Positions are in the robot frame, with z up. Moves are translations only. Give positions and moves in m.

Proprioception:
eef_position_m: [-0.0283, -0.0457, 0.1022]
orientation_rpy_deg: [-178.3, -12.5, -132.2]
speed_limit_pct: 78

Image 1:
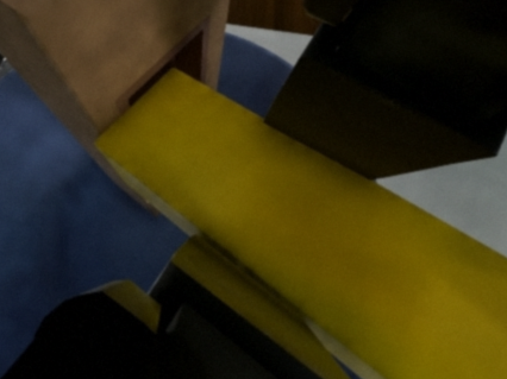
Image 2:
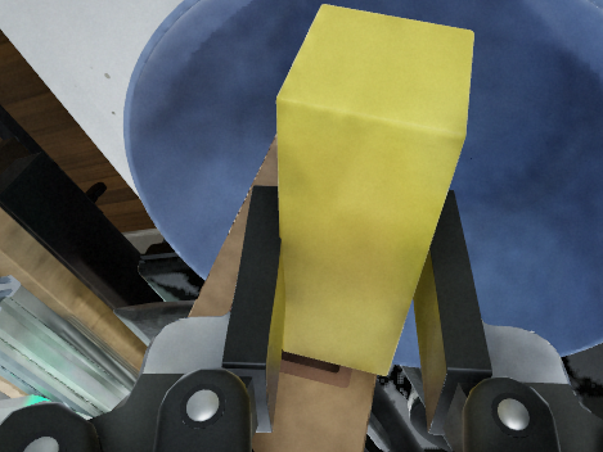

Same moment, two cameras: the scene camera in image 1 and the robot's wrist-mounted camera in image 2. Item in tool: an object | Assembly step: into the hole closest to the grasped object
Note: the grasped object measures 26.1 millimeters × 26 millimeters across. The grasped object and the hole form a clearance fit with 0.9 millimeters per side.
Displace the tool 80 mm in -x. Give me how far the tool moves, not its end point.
[-0.0800, 0.0000, 0.0000]
